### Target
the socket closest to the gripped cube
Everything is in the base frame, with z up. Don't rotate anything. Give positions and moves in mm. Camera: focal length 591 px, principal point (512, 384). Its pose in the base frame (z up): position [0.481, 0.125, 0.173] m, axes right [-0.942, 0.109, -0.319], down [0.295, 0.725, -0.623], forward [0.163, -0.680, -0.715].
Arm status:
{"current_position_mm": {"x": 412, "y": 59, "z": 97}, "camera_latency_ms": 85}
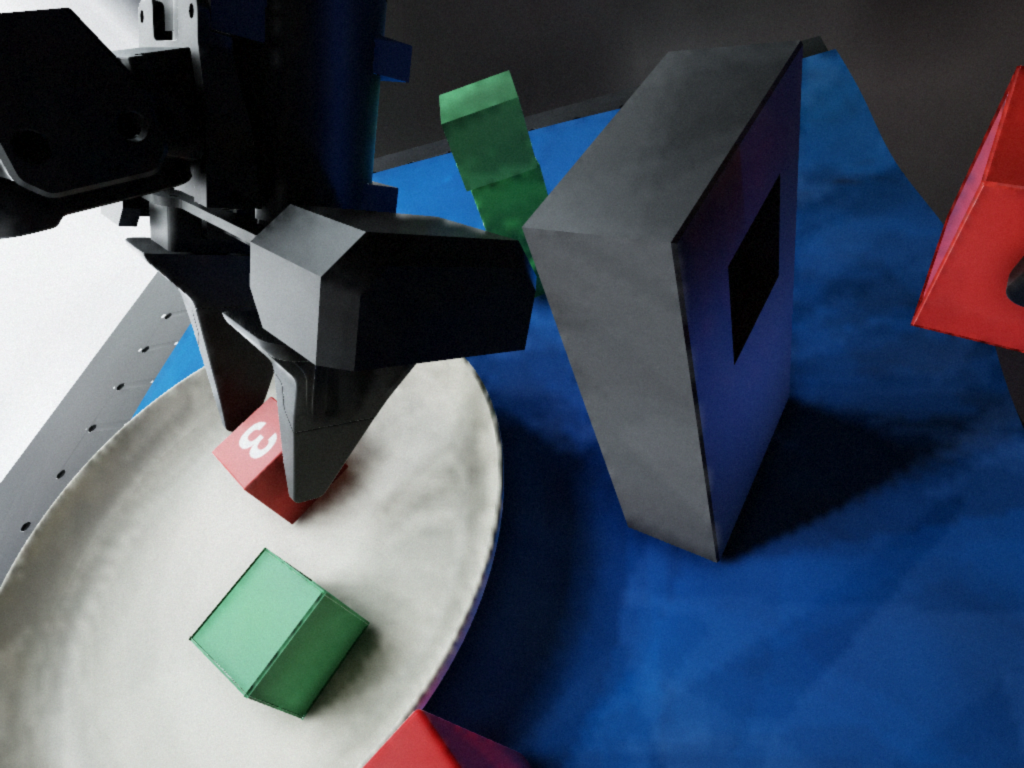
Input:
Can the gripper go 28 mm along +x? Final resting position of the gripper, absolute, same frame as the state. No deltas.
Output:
{"x": 440, "y": 59, "z": 97}
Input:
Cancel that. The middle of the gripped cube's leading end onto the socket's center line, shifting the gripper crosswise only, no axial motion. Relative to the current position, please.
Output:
{"x": -1, "y": -2, "z": -22}
